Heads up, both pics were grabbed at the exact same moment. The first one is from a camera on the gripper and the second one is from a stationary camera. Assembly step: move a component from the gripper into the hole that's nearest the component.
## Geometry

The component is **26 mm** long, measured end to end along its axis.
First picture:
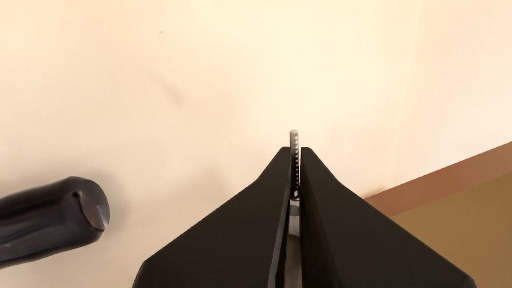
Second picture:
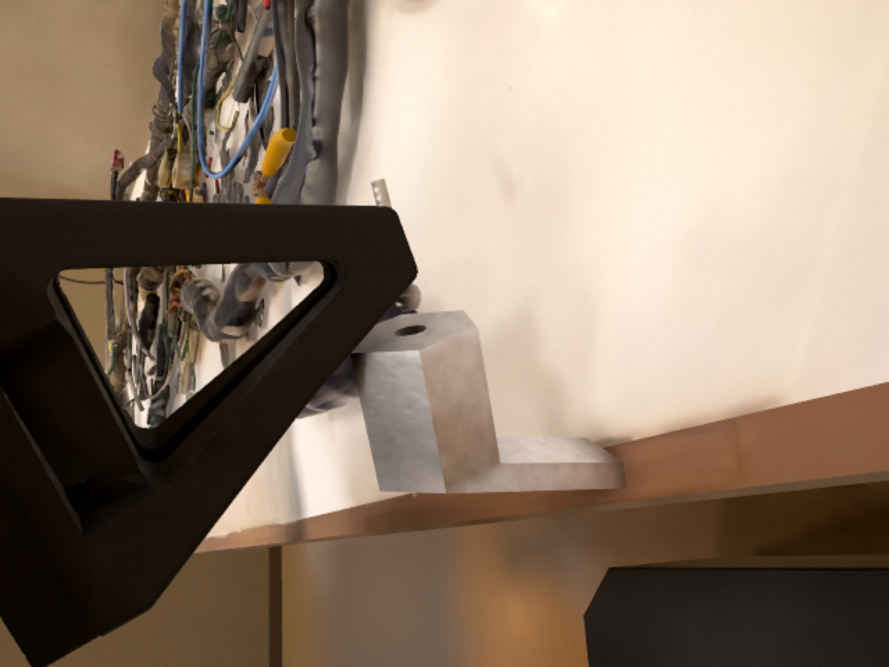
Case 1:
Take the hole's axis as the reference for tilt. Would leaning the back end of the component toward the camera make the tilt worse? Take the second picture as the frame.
No

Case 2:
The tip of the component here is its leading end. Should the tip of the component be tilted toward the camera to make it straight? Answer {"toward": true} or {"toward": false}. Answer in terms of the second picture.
{"toward": false}

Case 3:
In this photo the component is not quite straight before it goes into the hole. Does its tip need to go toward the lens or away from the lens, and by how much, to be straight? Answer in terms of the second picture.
Away from the lens, 5°

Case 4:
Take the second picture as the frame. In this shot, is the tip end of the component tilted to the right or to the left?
It's tilted to the right.

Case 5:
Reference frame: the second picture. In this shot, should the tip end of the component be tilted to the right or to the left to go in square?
It should be tilted to the left.

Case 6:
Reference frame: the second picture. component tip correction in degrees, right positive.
-3

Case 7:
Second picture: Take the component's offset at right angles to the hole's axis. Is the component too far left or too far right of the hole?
right
